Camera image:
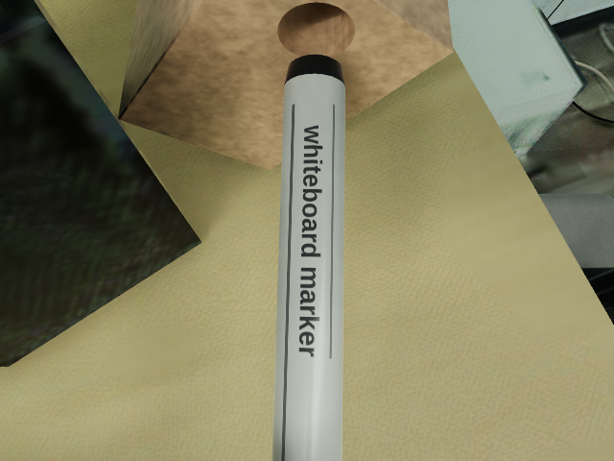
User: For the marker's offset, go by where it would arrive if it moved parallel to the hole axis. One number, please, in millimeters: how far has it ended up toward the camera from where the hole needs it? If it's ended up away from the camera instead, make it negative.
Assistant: -1.8 mm
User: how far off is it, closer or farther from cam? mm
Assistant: farther, 1.8 mm
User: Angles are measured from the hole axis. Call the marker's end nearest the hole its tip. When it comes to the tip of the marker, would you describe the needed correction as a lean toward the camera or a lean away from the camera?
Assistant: Away
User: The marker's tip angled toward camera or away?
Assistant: toward
